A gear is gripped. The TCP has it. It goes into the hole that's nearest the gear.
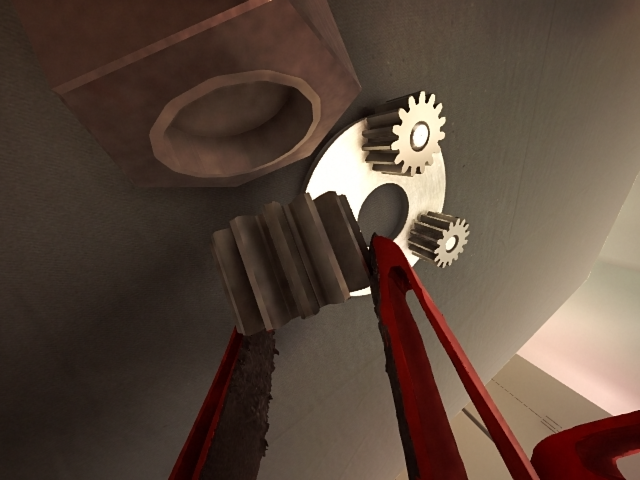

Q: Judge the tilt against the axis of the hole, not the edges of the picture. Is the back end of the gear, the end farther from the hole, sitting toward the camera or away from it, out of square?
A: Toward the camera
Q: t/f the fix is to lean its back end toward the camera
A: false
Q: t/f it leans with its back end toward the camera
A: true
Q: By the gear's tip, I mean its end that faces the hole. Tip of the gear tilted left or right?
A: Right
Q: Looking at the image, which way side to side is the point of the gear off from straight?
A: Right
